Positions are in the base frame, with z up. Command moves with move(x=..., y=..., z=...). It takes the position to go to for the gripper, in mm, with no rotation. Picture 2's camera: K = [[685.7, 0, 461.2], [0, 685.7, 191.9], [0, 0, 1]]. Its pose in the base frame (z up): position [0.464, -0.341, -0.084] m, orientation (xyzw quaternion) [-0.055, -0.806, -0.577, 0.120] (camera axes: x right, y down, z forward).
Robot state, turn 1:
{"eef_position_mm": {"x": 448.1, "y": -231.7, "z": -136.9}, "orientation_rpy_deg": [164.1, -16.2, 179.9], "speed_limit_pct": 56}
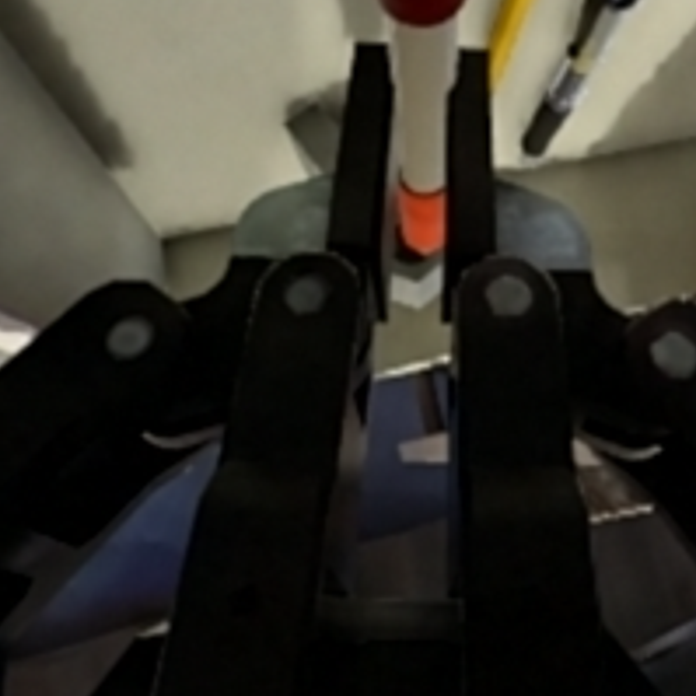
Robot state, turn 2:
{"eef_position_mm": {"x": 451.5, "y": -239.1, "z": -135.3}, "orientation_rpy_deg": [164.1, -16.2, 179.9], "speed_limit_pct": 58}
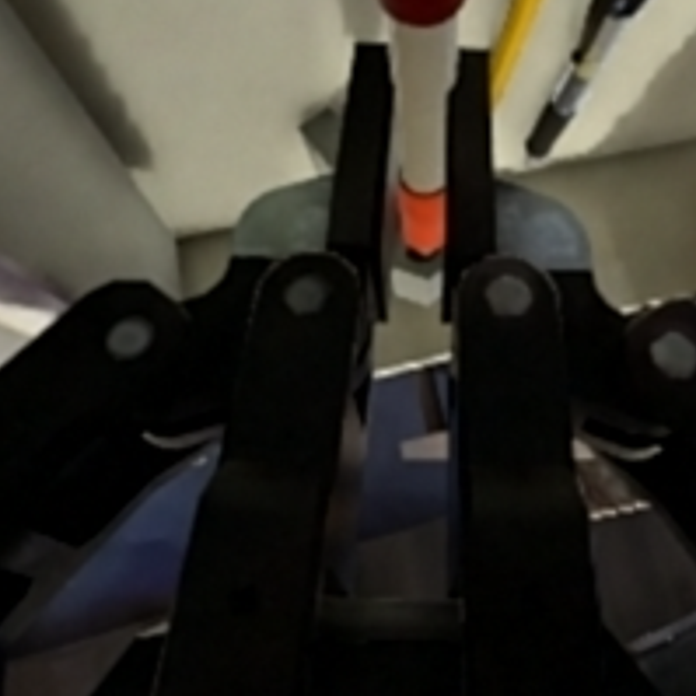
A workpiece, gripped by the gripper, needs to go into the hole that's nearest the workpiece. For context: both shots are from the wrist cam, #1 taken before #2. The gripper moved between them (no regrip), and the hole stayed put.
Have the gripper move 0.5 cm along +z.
move(x=451.5, y=-239.1, z=-130.3)
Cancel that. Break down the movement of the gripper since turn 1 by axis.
{"x": 3.4, "y": -7.4, "z": 1.6}
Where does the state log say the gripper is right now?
{"x": 451.5, "y": -239.1, "z": -135.3}
